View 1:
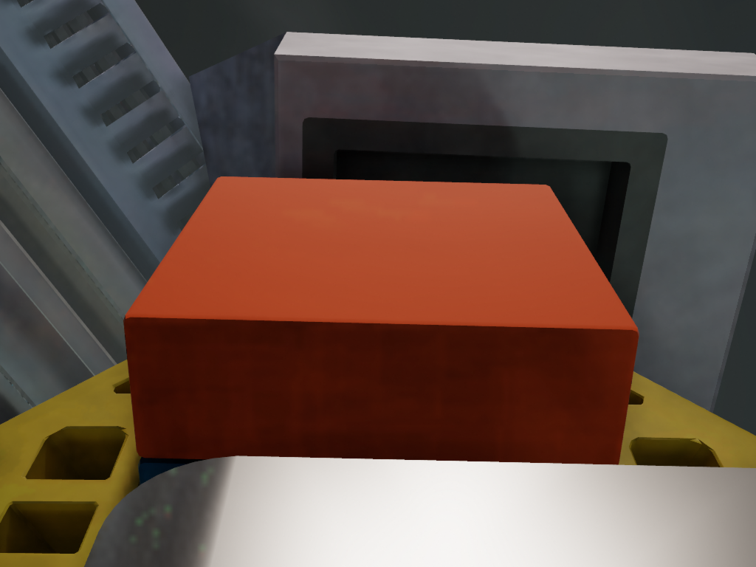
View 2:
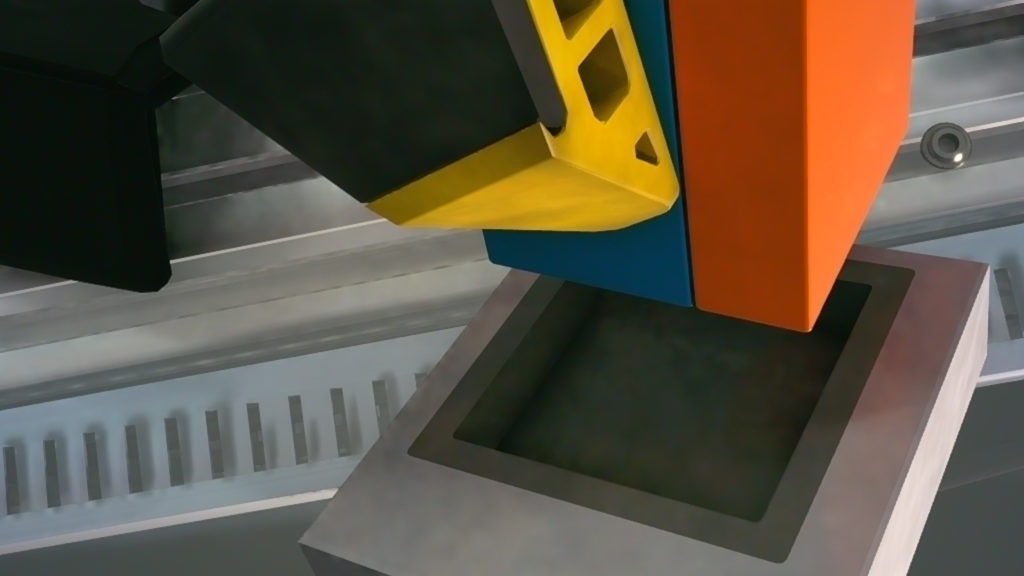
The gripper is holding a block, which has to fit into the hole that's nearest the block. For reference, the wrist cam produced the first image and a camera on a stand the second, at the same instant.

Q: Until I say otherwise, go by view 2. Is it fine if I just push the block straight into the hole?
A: Not yet. Tilt the block's back end 3° to the left, pivoting on its leading end. Shift the block 11.4 mm to the left and 14.7 mm toward the viewer. Then guide it straight in.
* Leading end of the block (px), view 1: (379, 329)
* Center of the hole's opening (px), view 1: (469, 288)
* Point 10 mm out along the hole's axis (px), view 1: (474, 311)
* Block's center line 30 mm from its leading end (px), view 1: (377, 418)
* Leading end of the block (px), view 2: (703, 195)
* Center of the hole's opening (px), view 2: (664, 360)
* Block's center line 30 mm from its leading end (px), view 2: (691, 42)
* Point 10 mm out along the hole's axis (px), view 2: (656, 318)
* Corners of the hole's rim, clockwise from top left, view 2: (594, 239), (873, 285), (759, 523), (450, 437)
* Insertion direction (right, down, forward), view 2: [0.22, 0.76, 0.61]
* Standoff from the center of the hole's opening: 23.2 mm
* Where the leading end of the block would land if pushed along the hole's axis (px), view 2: (718, 296)
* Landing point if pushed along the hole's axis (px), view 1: (380, 273)
